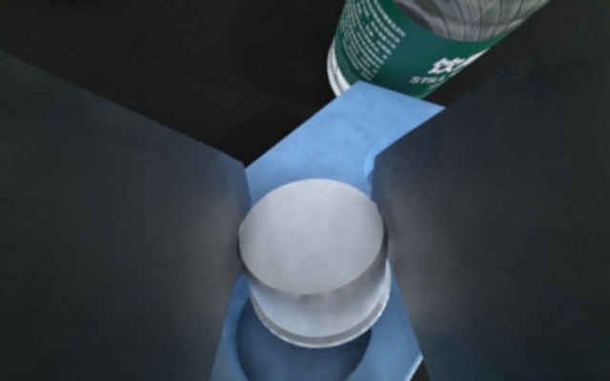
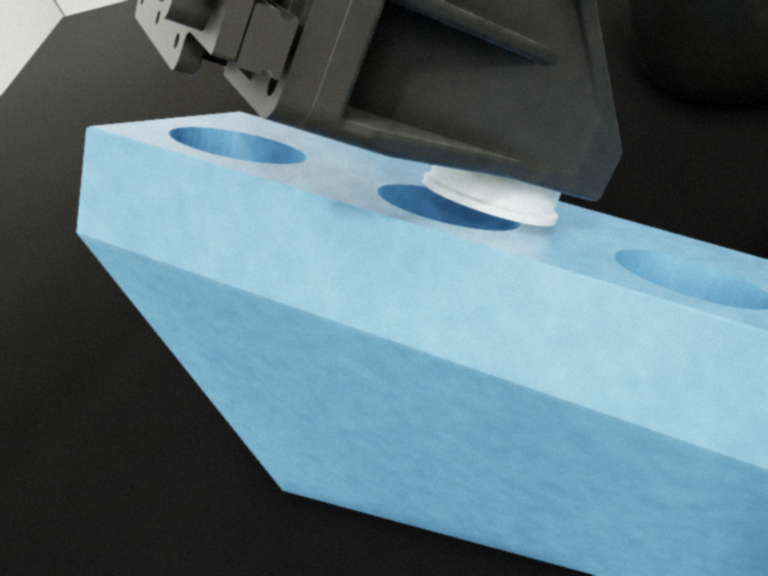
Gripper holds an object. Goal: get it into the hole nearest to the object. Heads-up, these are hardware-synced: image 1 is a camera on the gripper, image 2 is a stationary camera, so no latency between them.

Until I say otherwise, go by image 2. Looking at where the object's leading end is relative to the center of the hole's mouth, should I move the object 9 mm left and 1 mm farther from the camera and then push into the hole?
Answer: Not yet. Swing the object's rear end 4° left, pivoting on its leading end. Then make that move, and push it straight in.
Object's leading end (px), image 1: (318, 274)
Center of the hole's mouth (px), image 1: (296, 310)
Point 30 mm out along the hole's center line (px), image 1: (267, 238)
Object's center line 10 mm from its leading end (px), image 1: (313, 249)
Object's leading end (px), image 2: (488, 201)
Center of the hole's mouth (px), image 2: (449, 206)
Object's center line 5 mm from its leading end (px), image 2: (495, 180)
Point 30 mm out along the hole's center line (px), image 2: (481, 77)
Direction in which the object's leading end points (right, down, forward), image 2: [-0.28, 0.91, 0.30]
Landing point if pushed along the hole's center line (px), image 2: (484, 216)
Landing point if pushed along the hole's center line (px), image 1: (320, 281)
